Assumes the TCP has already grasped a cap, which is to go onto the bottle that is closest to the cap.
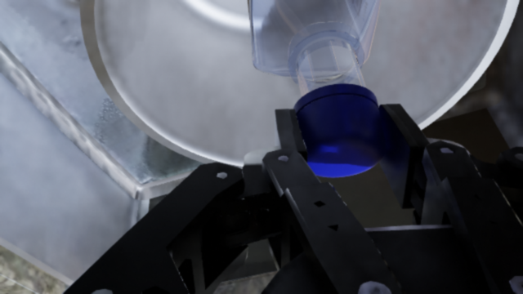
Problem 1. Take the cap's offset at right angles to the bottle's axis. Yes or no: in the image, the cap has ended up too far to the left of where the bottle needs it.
Yes
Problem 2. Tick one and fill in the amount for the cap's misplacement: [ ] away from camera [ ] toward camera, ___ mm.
Toward camera, 3.0 mm
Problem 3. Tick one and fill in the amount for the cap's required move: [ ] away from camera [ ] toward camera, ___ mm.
Away from camera, 3.0 mm
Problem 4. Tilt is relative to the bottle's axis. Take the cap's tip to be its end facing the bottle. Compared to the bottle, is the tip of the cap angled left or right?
Right.
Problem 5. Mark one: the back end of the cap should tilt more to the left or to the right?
right
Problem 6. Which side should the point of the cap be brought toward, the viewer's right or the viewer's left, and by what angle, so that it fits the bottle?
The viewer's left, 4°
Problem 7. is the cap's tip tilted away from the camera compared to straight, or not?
no
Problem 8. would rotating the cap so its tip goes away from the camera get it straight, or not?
yes
